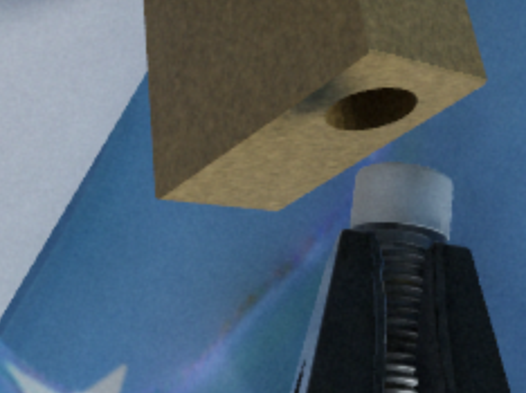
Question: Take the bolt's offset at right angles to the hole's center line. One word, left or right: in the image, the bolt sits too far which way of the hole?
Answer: right
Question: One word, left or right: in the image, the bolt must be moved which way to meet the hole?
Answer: left
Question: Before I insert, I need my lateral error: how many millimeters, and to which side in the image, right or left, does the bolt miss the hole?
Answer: 3 mm, right
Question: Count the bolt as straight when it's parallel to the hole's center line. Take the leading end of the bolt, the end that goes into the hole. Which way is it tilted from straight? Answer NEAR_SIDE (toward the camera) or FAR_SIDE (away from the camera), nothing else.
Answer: NEAR_SIDE
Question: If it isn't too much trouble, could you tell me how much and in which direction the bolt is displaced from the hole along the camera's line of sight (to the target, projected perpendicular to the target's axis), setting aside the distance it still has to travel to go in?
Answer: 7 mm toward the camera
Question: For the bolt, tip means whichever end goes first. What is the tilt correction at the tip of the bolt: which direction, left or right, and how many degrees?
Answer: Left, 17°
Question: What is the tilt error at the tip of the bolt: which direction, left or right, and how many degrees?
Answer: Right, 17°
